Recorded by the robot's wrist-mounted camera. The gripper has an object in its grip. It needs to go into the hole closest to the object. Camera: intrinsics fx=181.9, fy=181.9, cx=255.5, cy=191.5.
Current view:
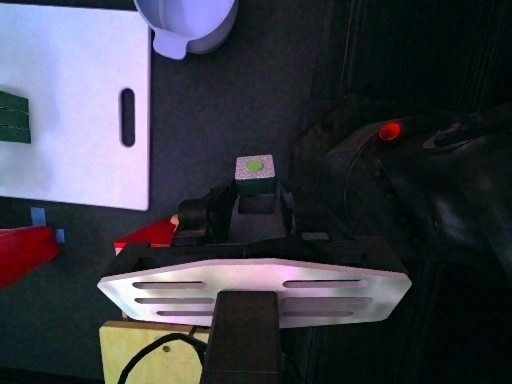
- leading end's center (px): x=256, y=182
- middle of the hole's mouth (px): x=256, y=200
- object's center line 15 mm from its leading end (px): x=255, y=171
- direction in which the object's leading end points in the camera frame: [0.09, 0.73, 0.68]
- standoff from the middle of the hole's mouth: 30 mm
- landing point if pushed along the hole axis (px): x=257, y=202
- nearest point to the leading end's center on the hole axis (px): x=255, y=180
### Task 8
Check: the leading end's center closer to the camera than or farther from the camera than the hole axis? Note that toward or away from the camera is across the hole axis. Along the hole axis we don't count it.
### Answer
closer
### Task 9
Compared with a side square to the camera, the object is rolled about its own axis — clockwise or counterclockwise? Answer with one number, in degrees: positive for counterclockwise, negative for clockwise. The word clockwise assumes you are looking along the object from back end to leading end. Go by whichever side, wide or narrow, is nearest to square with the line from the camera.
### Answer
-3
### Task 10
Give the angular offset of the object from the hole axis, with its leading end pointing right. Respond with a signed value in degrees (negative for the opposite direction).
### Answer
3
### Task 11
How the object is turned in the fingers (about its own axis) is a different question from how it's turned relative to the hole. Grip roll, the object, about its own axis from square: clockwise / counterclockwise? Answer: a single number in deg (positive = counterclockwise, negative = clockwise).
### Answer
2
